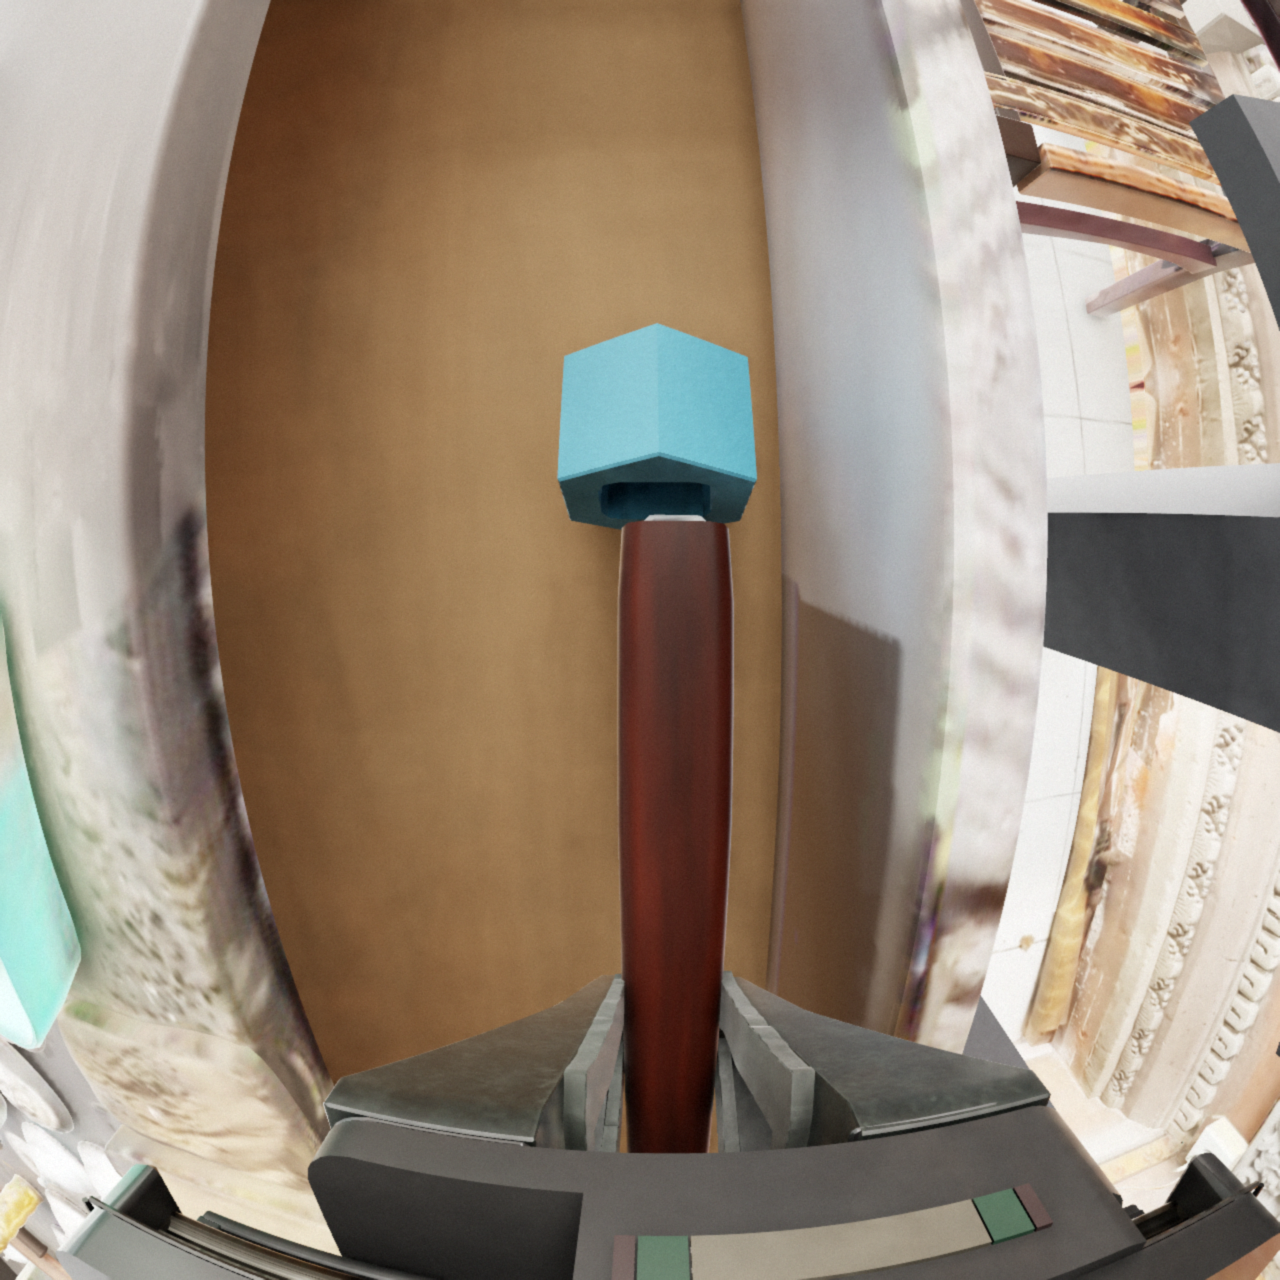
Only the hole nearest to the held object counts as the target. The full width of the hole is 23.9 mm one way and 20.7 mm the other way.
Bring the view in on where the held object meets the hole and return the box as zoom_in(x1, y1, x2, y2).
zoom_in(350, 320, 880, 850)
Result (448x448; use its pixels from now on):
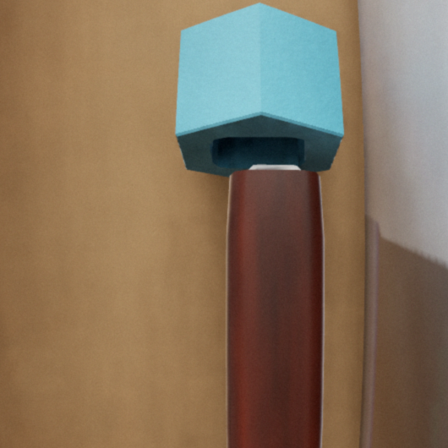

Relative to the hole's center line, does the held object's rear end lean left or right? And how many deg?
left, 1°

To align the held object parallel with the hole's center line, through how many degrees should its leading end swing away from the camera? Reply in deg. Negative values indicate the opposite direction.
0

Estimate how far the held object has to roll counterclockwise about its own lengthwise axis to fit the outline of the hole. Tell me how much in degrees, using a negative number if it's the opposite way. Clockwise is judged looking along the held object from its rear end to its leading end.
-1

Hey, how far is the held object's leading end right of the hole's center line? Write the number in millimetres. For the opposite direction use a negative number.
4

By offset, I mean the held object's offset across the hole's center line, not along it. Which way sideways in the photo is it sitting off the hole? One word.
right

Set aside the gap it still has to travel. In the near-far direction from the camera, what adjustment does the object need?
Move it farther from the camera.

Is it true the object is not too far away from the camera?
Yes
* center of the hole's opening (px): x=259, y=153
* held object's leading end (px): x=274, y=170
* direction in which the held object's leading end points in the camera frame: [0.01, -0.98, 0.18]
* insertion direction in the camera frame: [0.00, -0.98, 0.17]
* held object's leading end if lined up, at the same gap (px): x=259, y=181
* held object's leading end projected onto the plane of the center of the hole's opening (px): x=273, y=141
